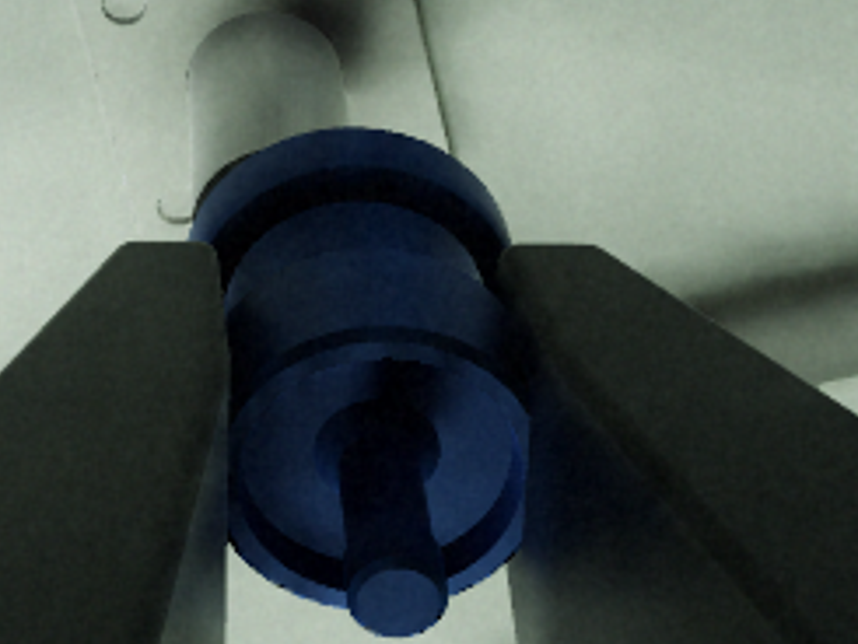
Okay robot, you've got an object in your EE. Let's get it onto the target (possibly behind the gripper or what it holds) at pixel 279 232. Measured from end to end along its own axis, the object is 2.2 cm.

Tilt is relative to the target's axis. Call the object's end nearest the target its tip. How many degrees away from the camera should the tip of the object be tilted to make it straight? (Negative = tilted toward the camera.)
2°
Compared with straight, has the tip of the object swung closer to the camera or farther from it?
closer
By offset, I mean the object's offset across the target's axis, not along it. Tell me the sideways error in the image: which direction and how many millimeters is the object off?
Right, 2.9 mm
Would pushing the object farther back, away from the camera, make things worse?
No
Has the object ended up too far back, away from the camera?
No
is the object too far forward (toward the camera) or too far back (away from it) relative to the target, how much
too far forward, 1.8 mm
